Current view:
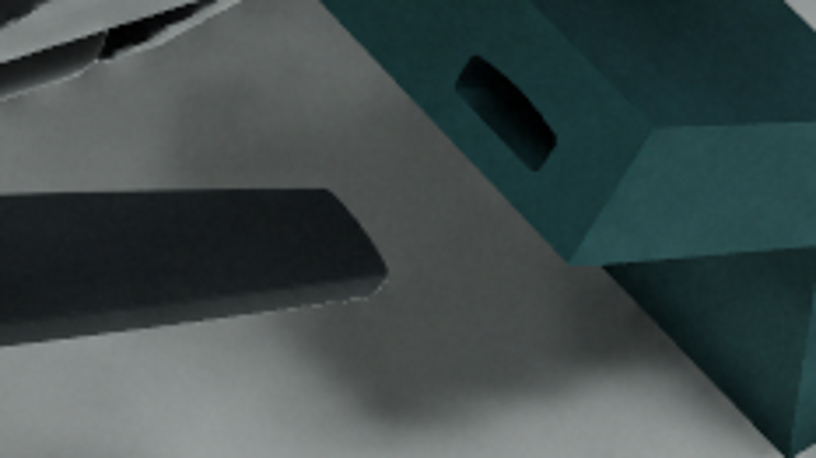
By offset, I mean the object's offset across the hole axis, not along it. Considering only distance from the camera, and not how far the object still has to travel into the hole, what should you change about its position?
Move it farther from the camera
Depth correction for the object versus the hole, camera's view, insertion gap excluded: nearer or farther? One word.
farther
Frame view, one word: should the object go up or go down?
up
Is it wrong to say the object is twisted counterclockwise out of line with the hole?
Yes
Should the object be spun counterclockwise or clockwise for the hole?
Counterclockwise
